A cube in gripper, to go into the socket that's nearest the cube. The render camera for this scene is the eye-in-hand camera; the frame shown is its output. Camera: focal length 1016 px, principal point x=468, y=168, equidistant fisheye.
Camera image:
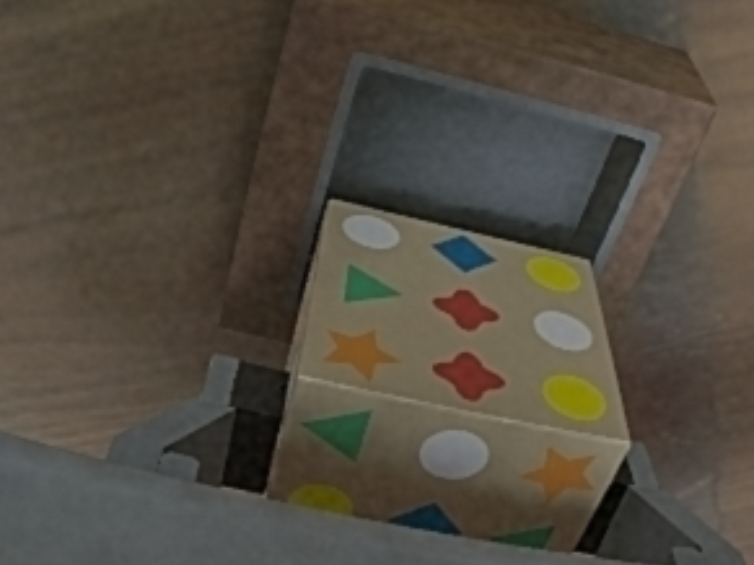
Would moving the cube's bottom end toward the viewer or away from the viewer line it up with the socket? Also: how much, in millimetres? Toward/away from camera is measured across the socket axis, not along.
toward, 25 mm
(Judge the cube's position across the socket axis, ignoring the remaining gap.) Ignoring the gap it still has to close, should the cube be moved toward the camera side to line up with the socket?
Yes
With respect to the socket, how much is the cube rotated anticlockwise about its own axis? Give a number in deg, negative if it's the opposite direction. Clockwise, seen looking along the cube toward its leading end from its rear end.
1
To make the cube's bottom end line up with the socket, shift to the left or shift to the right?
right
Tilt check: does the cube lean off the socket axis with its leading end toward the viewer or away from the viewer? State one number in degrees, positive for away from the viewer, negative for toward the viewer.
1
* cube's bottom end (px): x=426, y=333
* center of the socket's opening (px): x=464, y=226
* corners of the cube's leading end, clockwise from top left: x=328, y=196, x=591, y=258, x=509, y=446, x=278, y=398
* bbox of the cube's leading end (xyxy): [278, 196, 591, 446]
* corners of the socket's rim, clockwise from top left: x=362, y=64, x=647, y=141, x=548, y=360, x=295, y=303
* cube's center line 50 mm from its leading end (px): x=424, y=509
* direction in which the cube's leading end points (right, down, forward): [-0.03, -0.47, 0.88]
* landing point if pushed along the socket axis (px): x=426, y=327
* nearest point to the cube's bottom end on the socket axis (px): x=464, y=231
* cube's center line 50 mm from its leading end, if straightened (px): x=428, y=512
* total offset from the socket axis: 27 mm
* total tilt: 1°
